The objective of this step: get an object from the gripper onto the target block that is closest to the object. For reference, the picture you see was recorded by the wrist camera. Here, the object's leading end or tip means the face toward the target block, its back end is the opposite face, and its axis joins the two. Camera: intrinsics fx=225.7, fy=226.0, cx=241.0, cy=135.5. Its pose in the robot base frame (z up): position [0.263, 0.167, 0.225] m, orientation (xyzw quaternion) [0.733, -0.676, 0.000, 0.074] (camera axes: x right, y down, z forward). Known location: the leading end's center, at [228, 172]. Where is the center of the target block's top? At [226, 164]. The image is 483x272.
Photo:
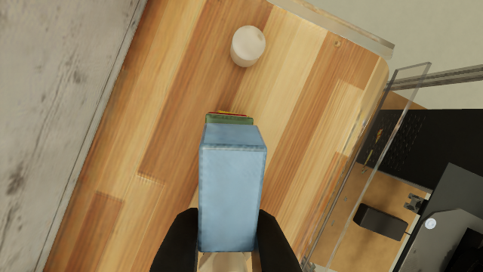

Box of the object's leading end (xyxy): [202, 121, 258, 213]
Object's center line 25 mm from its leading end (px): [229, 200]
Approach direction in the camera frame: [-0.10, -0.11, 0.99]
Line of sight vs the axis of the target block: 14°
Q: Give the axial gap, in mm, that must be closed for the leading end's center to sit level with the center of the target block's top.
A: Hard to tell when looking along the axis: roughly 0 to 13 mm. A side view would settle it.
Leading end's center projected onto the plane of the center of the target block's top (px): [227, 167]
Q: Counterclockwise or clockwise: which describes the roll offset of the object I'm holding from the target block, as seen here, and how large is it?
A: Counterclockwise, 2°.
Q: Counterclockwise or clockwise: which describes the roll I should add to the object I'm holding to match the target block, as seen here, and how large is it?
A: Clockwise, 2°.
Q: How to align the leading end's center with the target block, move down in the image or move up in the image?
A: Up
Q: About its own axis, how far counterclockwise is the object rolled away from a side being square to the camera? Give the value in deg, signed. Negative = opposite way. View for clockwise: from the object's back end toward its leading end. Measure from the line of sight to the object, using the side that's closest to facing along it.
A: -5
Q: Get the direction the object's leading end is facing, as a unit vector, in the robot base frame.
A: [0.28, 0.00, -0.96]
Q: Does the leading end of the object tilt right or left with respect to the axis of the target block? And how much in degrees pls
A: Right, 1°
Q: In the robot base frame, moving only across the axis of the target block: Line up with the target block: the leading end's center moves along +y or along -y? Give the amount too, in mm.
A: +y, 0.9 mm
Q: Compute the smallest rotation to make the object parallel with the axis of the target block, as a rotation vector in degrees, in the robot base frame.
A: [0, 17, 0]
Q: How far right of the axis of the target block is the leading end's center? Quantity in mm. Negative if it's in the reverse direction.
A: +0.7
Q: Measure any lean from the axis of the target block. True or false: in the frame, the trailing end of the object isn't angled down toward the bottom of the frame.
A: False
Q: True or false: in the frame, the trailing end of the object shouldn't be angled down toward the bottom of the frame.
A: True
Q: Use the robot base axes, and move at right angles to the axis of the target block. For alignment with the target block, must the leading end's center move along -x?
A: No
